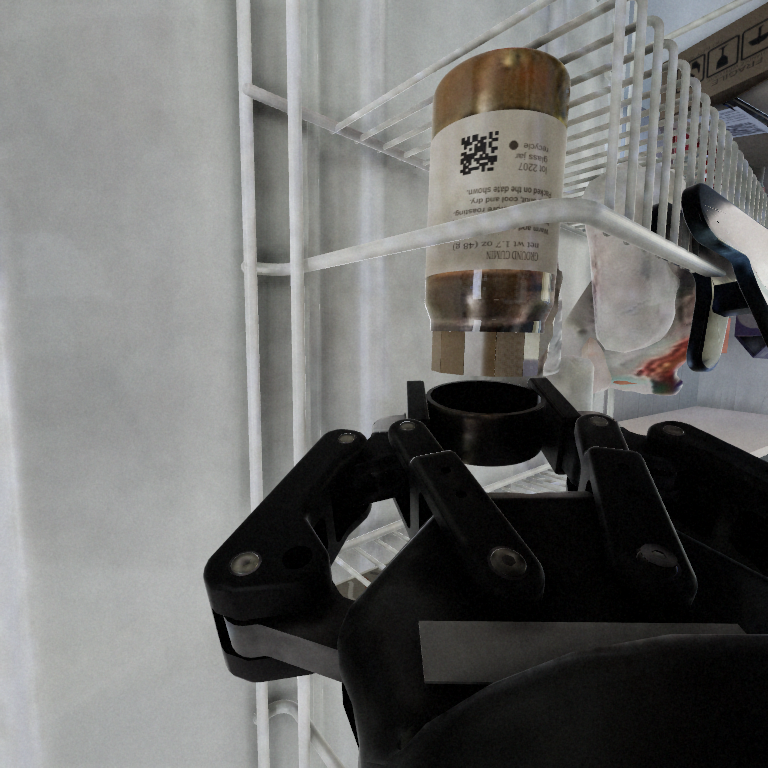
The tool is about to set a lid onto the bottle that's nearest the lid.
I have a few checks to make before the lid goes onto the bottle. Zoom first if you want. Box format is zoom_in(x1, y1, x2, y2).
zoom_in(360, 320, 550, 510)
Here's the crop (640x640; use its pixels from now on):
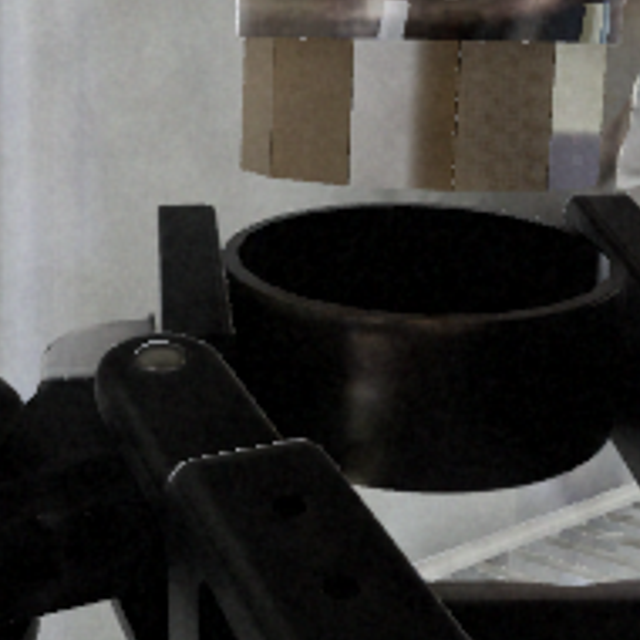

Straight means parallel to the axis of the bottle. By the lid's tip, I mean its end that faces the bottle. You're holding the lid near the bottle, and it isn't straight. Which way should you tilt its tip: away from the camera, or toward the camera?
away

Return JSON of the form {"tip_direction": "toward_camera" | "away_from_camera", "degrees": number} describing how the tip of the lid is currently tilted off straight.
{"tip_direction": "toward_camera", "degrees": 10}

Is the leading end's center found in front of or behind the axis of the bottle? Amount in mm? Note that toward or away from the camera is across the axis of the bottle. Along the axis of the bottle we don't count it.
Unclear from this view: somewhere between 8 mm in front and 12 mm behind. A closer look or another angle would help.

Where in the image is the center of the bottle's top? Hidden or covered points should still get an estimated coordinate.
[416, 174]

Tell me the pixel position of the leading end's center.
[417, 253]

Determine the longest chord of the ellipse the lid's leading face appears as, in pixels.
406

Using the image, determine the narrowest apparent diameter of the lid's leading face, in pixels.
121

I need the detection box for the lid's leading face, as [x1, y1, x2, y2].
[221, 201, 627, 322]

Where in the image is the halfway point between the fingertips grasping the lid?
[379, 263]

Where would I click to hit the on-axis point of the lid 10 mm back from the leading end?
[414, 337]

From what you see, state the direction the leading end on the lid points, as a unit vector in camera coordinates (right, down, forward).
[-0.03, -0.96, -0.27]

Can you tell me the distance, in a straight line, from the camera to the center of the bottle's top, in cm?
15.5 cm

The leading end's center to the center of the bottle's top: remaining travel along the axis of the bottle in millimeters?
9 mm

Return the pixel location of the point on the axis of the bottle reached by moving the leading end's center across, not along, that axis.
[412, 253]

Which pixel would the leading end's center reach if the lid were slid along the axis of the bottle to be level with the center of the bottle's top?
[421, 174]

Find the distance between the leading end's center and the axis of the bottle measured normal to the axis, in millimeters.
1

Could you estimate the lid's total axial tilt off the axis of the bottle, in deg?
10
